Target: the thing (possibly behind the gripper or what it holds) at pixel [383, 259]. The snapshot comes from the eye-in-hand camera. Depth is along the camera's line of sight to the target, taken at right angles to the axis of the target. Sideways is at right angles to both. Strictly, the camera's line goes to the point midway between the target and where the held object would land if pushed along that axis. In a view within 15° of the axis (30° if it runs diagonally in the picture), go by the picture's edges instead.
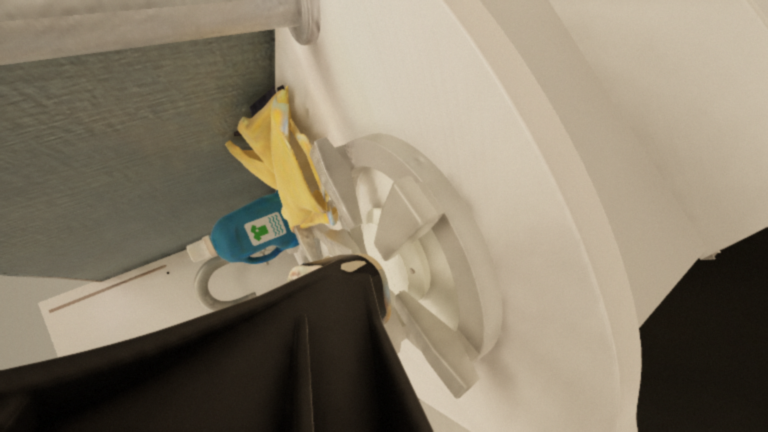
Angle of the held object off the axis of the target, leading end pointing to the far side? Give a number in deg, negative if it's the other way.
28

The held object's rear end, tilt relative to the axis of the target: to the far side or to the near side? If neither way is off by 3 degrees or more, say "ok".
near side
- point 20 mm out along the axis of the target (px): (351, 276)
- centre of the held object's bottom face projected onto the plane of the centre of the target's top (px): (411, 261)

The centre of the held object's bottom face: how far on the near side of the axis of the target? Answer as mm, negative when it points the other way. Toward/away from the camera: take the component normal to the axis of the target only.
29.1

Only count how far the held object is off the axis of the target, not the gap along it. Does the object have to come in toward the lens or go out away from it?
out
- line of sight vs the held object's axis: 47 degrees
